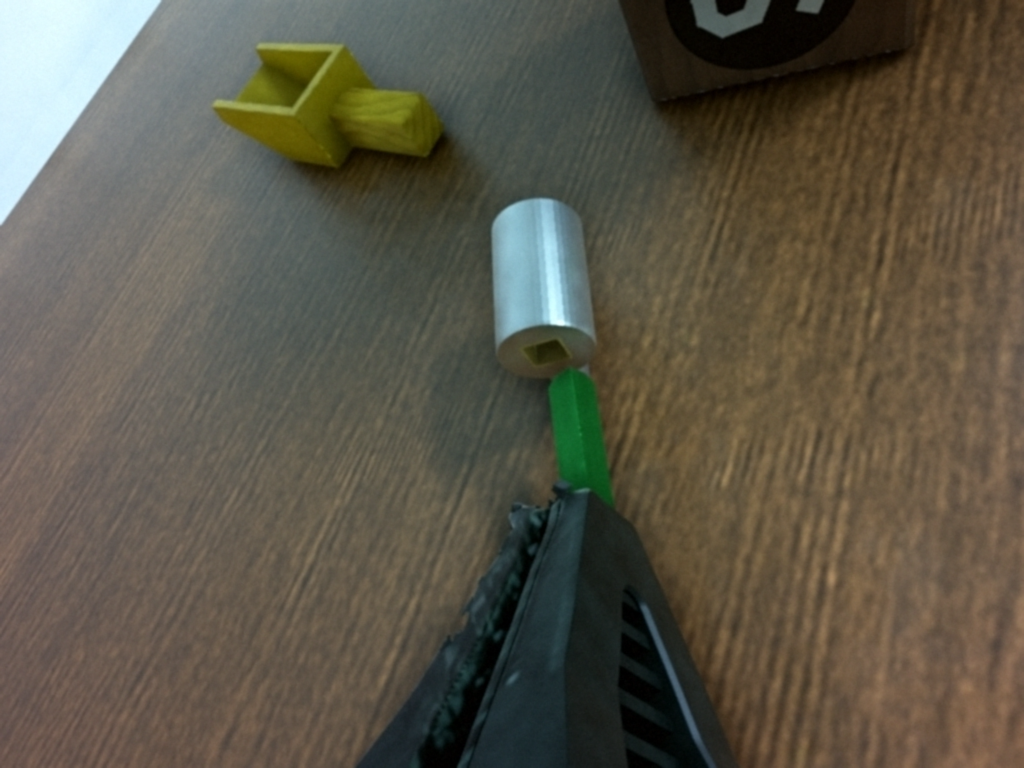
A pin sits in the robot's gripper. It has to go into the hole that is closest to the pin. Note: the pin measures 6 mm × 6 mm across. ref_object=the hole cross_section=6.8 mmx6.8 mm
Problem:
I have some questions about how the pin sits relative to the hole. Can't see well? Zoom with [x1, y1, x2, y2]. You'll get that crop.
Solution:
[420, 280, 660, 520]
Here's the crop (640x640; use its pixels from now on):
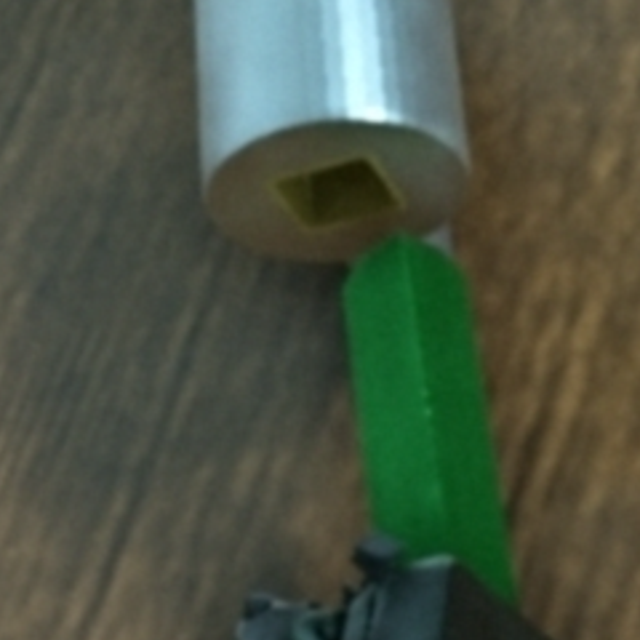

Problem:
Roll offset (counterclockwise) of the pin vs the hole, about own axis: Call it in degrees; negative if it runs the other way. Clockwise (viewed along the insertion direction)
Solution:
27

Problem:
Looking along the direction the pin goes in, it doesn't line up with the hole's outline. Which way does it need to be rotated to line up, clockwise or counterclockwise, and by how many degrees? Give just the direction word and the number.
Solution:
clockwise 27

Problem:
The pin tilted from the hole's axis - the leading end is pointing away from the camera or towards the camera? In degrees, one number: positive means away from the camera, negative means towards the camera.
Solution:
-1

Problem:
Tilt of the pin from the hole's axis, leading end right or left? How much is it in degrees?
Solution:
2° left

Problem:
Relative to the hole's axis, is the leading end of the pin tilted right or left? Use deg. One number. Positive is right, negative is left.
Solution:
-2

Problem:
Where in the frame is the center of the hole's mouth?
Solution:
[336, 194]

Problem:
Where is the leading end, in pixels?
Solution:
[399, 250]

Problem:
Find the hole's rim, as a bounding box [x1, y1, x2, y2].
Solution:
[271, 156, 400, 230]

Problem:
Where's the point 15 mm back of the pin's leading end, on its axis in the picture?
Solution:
[428, 455]

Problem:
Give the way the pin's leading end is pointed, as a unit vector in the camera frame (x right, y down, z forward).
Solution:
[-0.08, -0.86, 0.50]

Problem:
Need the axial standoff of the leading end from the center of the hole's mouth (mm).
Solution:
5.0

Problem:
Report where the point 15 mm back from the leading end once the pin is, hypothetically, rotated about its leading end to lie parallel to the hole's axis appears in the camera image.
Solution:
[418, 455]

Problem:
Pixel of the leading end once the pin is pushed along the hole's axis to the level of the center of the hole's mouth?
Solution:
[392, 187]

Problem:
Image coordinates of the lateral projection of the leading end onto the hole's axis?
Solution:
[341, 257]

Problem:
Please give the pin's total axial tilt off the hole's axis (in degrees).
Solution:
2
